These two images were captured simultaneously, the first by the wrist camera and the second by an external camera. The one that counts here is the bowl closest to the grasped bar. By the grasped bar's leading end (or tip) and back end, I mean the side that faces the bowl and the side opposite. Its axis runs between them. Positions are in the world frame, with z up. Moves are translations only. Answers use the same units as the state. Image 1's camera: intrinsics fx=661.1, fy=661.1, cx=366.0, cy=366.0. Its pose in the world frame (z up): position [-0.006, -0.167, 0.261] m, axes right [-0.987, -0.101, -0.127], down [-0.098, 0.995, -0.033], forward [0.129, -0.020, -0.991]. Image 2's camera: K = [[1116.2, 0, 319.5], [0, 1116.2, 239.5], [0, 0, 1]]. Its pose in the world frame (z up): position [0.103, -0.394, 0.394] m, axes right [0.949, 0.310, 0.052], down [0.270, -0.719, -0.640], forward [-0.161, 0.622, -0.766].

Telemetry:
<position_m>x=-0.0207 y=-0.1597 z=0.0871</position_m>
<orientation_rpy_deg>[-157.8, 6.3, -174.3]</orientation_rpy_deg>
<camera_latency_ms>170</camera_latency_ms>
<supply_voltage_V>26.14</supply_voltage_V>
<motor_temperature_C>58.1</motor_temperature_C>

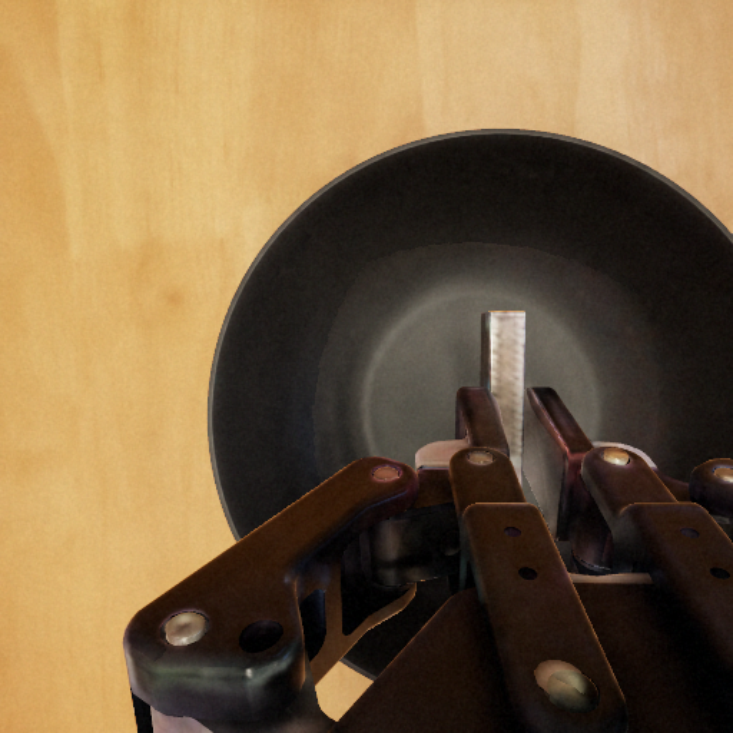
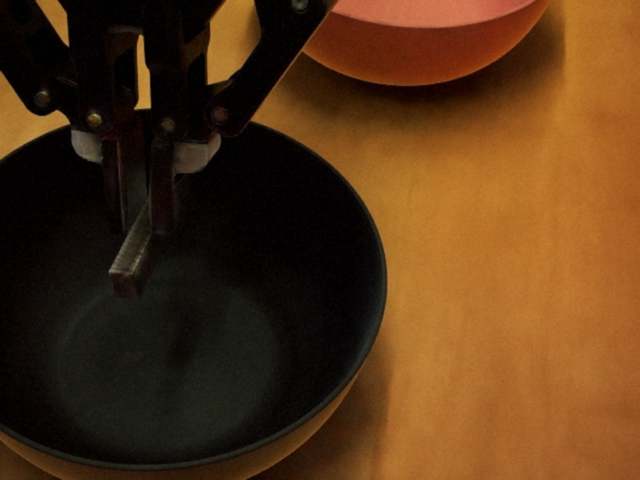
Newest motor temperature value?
58.1 C
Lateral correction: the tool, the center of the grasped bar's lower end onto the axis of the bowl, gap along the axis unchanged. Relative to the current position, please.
x=0.0013 y=0.0001 z=0.0000
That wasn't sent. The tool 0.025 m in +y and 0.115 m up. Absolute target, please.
x=-0.0207 y=-0.1347 z=0.2021
